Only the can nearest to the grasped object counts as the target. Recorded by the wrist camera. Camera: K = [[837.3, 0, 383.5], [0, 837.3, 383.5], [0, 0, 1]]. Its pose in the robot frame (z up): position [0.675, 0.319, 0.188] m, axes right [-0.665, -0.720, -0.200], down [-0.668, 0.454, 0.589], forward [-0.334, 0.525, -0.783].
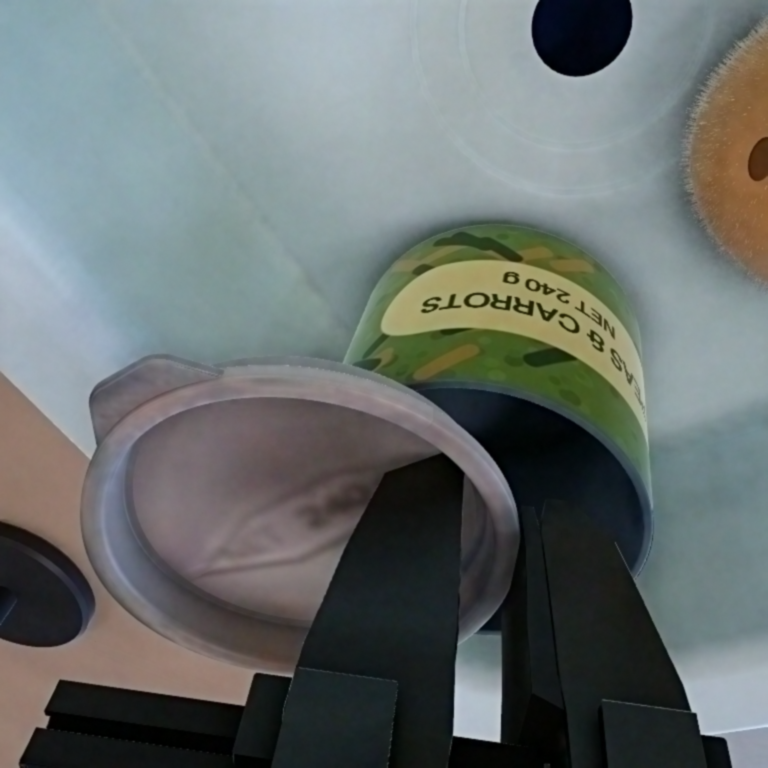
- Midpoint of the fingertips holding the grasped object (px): (486, 530)

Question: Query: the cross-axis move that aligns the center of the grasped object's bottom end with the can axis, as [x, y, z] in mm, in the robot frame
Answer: [-28.4, -6.5, 0.0]
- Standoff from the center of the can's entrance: 17.0 mm
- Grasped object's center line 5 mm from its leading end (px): (302, 530)
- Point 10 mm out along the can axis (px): (460, 566)

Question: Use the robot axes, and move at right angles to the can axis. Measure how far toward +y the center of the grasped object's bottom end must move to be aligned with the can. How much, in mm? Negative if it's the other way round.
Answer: -6.5
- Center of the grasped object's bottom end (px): (306, 505)

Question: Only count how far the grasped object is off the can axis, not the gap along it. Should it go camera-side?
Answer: No.

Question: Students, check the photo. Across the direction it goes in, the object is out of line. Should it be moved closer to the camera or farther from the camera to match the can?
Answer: Farther
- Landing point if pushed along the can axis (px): (333, 435)
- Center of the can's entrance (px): (467, 523)

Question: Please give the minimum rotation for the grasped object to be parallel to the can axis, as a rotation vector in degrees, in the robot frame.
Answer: [-6, 8, 0]

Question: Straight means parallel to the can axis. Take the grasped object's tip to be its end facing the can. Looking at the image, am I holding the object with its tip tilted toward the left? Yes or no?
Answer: Yes

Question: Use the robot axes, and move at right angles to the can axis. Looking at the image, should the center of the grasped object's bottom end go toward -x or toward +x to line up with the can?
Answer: -x
